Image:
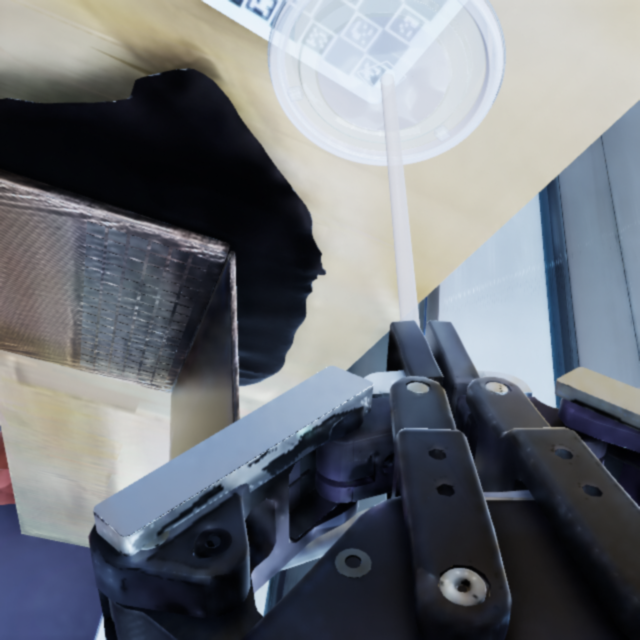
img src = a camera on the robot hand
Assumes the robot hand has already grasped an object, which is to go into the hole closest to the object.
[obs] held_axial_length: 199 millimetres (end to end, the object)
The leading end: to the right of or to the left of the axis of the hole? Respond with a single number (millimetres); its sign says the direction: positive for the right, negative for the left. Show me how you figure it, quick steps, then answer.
Leading end at (387, 79), hole at (379, 80)
Gap along the axis ≈ 4.2 mm
Pushed straight in, it lands at (387, 73)
Its miss has a component of 7.3 px to the right
Scale that way ≈ 2.33 px/mm
Offset = 7.3 / 2.33 = 3.1 mm
Answer: 3.1

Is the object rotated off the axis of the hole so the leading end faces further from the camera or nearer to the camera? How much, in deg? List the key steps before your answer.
Leading end at (387, 79)
50 mm back along its center line: (394, 161)
If it were straight, that would be at (378, 161)
The difference has a component of 0.8 px nearer to the camera
At about 2.03 px/mm, that's 0.8 / 2.03 = 0.4 mm
Its back end leans asin(0.4 / 50) = 0° that way
Answer: 0°

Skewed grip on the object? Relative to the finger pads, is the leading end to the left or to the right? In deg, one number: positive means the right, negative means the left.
0

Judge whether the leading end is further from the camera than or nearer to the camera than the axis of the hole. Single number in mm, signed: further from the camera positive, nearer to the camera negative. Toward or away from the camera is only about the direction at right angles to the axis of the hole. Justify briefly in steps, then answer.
Leading end at (387, 79), hole at (379, 80)
Gap along the axis ≈ 4.2 mm
Pushed straight in, it lands at (387, 73)
Its miss has a component of 7.4 px nearer to the camera
Scale that way ≈ 2.06 px/mm
Offset = 7.4 / 2.06 = 3.6 mm
Answer: -3.6
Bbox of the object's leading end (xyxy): [380, 73, 394, 85]
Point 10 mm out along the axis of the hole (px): (377, 94)
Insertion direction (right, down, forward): [0.13, -0.84, 0.53]
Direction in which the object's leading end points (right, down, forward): [0.00, -0.84, 0.54]
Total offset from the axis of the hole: 4.8 mm
